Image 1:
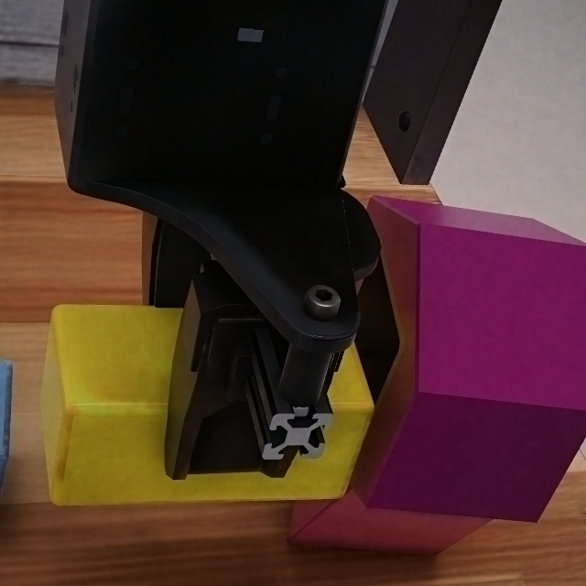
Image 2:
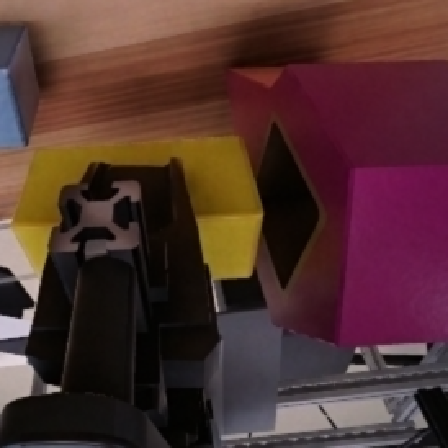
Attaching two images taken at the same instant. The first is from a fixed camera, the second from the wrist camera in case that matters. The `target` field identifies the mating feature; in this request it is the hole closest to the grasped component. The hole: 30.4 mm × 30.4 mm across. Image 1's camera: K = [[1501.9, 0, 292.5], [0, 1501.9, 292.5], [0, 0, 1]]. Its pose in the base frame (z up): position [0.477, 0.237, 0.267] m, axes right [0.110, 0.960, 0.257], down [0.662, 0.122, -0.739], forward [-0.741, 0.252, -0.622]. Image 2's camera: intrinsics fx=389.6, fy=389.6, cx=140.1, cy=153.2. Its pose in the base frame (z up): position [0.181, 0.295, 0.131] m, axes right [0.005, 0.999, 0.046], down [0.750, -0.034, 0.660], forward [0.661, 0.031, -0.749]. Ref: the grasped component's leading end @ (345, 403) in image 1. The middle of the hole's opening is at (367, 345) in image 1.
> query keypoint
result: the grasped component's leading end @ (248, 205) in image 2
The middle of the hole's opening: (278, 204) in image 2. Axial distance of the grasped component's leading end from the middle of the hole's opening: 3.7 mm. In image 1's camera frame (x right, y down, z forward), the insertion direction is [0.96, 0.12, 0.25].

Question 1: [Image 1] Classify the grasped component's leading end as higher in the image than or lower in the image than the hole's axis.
lower

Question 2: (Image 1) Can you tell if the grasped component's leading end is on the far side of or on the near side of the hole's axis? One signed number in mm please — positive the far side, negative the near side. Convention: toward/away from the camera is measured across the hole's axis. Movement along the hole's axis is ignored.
-1.4

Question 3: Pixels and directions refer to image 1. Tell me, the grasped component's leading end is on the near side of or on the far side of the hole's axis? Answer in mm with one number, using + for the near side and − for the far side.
+1.4

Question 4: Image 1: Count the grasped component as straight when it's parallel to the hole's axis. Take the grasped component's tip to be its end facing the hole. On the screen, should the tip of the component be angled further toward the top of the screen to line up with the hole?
No

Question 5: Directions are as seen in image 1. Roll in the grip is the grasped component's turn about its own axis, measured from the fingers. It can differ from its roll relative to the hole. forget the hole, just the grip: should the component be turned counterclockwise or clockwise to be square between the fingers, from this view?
counterclockwise

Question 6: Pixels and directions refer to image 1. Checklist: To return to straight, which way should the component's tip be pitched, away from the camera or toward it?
The tip should be pitched 2° toward the camera.

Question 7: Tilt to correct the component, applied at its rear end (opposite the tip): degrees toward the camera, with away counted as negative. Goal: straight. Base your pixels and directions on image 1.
-2°
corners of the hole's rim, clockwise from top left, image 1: (377, 243), (400, 345), (356, 448), (337, 345)
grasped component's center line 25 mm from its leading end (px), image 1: (227, 403)
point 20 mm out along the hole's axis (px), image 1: (274, 334)
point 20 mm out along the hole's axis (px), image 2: (197, 208)
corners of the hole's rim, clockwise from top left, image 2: (273, 118), (321, 214), (283, 293), (251, 198)
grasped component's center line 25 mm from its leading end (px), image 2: (158, 210)
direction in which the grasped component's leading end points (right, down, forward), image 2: [1.00, -0.06, -0.08]
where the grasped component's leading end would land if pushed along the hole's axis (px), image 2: (261, 205)
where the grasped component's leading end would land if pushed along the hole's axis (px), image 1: (362, 404)

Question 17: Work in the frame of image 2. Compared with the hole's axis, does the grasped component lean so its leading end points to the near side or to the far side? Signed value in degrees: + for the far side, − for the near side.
-6

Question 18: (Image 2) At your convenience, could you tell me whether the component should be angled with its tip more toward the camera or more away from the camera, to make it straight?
Away

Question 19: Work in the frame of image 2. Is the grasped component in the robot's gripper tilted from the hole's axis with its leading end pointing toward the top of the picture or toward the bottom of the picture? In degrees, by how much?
1° up
